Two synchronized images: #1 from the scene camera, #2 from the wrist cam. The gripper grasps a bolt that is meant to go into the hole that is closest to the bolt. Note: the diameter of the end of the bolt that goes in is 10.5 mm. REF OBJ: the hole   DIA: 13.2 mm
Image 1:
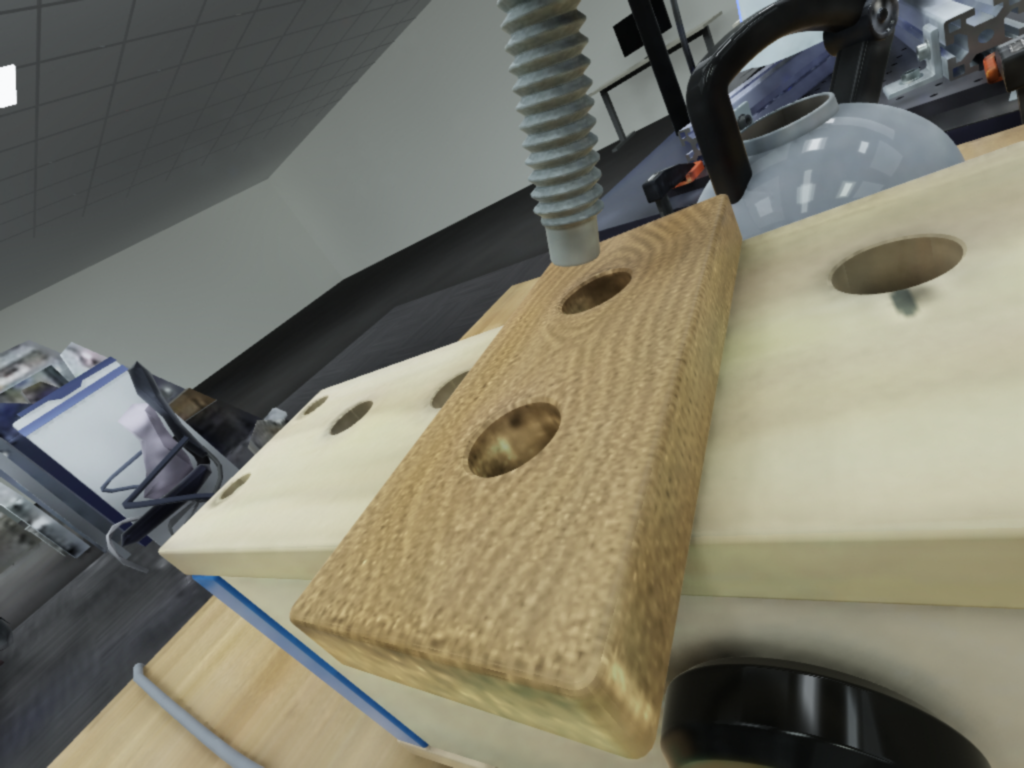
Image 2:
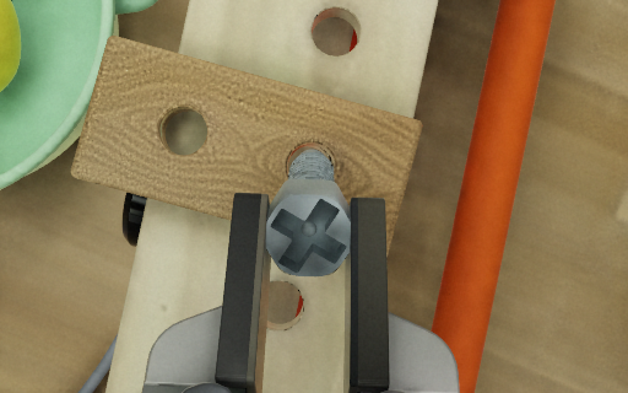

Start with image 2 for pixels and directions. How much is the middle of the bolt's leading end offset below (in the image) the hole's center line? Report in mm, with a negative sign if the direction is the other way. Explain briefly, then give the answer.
Lower end at (311, 164), hole at (311, 166)
Gap along the axis ≈ 6.7 mm
Pushed straight in, it lands at (311, 165)
Its miss has a component of 1.4 px up in the image
Scale that way ≈ 3.67 px/mm
Offset = 1.4 / 3.67 = 0.4 mm
Answer: -0.4

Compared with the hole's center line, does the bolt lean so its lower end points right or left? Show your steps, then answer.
Lower end at (311, 164)
50 mm back along its center line: (308, 232)
If it were straight, that would be at (316, 149)
The difference has a component of 7.1 px left
At about 5.18 px/mm, that's 7.1 / 5.18 = 1.4 mm
Its top leans asin(1.4 / 50) = 2° that way, so its lower end points right
Answer: right

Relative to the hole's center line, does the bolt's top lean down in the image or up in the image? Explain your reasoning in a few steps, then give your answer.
Lower end at (311, 164)
50 mm back along its center line: (308, 232)
If it were straight, that would be at (316, 149)
The difference has a component of 83.2 px down in the image
At about 5.19 px/mm, that's 83.2 / 5.19 = 16.0 mm
Its top leans asin(16.0 / 50) = 19° that way, so its lower end points up in the image
Answer: down
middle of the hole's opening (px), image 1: (594, 290)
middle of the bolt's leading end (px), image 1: (575, 258)
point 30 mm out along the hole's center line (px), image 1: (508, 121)
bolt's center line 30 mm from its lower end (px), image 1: (546, 47)
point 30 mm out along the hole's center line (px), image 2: (313, 159)
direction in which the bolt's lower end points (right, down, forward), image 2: [0.01, -0.31, 0.95]
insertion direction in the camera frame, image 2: [-0.02, 0.01, 1.00]
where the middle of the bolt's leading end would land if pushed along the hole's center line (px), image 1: (592, 291)
